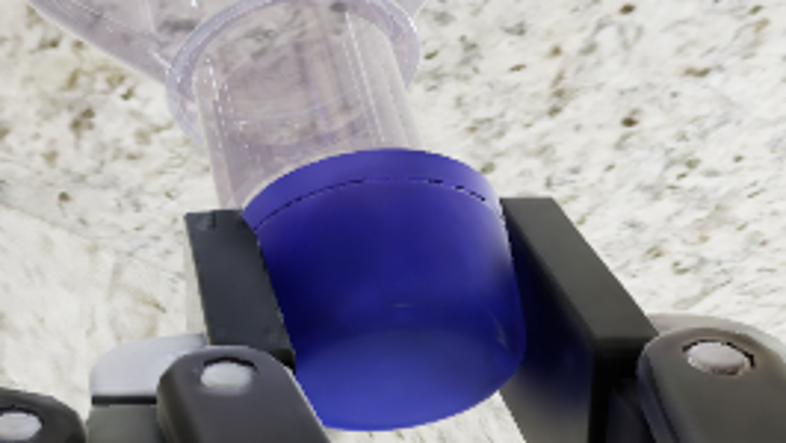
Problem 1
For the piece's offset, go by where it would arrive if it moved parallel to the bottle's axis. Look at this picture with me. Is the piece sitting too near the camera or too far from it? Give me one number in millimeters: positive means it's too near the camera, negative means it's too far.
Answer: +2 mm
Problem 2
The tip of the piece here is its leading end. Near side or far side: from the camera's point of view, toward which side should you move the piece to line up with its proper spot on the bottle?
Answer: Far side
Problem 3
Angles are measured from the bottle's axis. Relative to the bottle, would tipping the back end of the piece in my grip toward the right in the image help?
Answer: Yes
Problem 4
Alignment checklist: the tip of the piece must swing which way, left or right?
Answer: left
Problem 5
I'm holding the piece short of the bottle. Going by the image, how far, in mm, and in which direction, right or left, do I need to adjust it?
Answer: 3 mm, left
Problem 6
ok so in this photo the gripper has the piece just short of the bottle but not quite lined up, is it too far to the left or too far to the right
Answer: too far to the right
